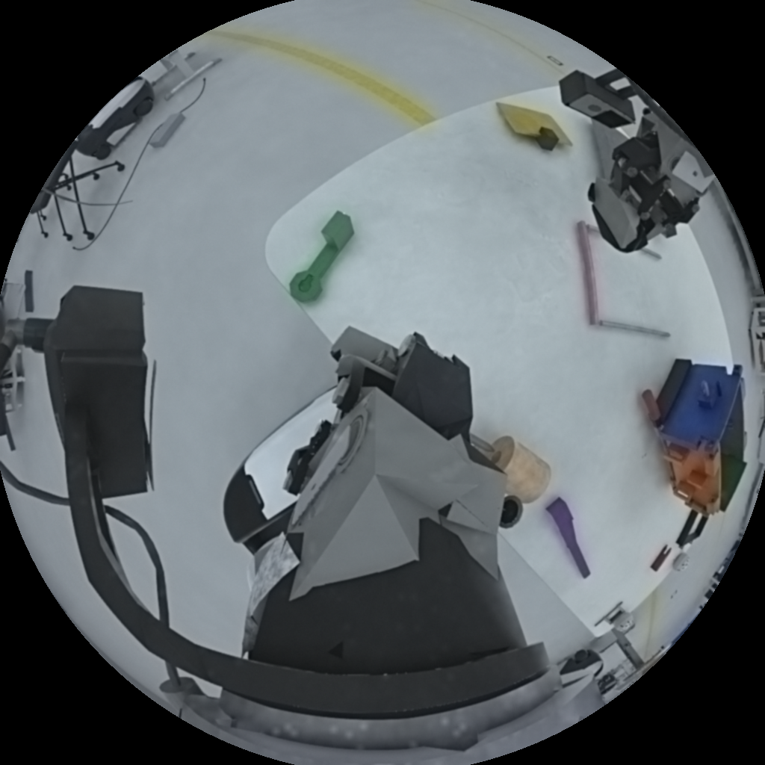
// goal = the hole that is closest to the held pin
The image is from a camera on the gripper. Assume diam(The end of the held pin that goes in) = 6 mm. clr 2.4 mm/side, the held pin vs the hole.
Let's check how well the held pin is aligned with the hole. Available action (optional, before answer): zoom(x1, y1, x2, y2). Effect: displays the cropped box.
zoom(430, 390, 530, 490)
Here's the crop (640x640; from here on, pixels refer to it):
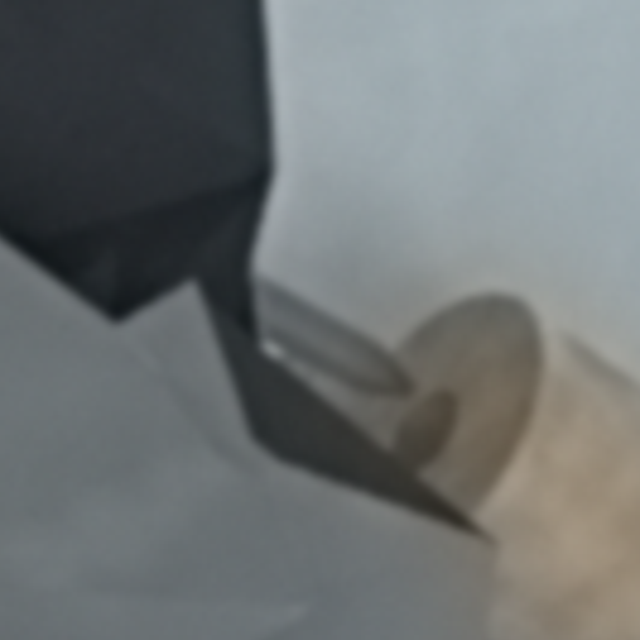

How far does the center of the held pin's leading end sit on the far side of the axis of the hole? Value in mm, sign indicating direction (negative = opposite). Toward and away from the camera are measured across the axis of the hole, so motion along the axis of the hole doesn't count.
2.0
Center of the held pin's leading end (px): (410, 391)

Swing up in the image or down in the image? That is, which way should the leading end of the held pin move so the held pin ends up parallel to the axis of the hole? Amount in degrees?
Down, 3°
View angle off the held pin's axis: 53°
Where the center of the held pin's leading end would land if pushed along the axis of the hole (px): (431, 405)
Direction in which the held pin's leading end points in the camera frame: [0.85, 0.50, 0.16]
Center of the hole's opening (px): (424, 432)
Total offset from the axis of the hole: 3.5 mm
